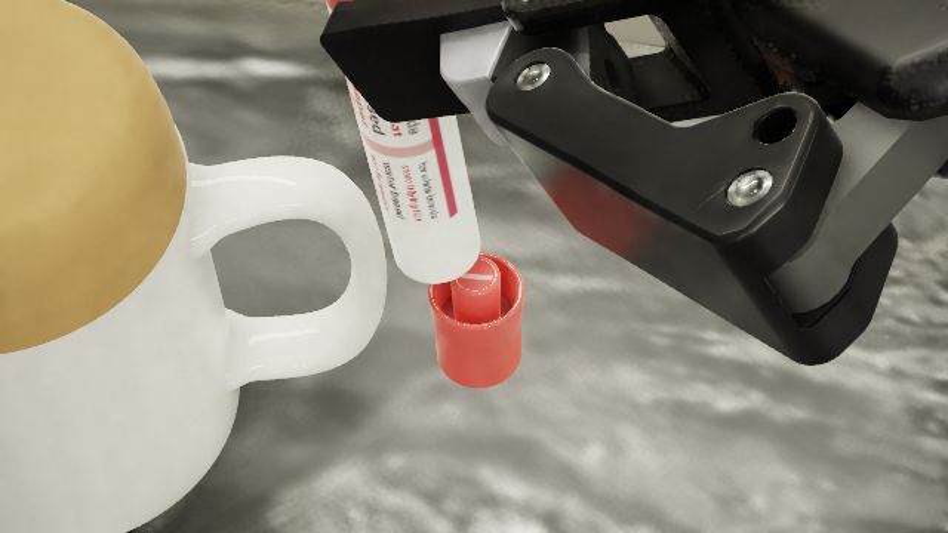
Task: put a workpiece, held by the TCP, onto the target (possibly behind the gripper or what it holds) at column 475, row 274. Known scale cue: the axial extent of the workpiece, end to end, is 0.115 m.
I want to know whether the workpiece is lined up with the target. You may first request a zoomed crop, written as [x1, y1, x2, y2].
[310, 120, 530, 340]
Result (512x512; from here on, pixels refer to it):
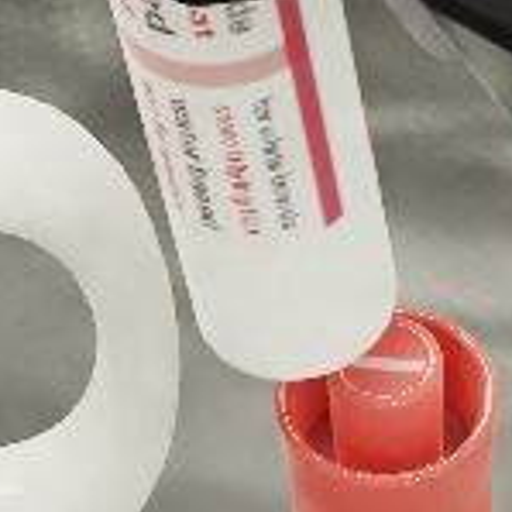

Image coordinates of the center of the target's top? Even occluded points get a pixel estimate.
(384, 359)

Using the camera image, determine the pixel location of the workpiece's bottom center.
(297, 300)

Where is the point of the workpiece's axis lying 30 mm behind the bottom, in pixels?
(245, 79)

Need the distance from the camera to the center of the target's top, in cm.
39.2 cm

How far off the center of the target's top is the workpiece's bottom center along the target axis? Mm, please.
1.3 mm

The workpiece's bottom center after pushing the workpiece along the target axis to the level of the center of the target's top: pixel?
(297, 309)

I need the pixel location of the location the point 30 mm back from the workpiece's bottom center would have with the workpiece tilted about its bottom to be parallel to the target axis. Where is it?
(279, 69)

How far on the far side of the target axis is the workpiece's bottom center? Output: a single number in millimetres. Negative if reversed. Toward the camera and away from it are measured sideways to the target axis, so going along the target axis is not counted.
5.7

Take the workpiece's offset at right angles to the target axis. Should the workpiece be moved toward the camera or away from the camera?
toward the camera

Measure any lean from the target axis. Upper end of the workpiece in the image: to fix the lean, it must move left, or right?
right

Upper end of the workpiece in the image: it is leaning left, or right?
left

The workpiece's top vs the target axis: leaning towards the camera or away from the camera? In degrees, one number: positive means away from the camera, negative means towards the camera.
-1

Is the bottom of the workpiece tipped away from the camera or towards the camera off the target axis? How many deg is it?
Away, 1 degree

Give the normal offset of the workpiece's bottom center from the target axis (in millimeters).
9.0 mm
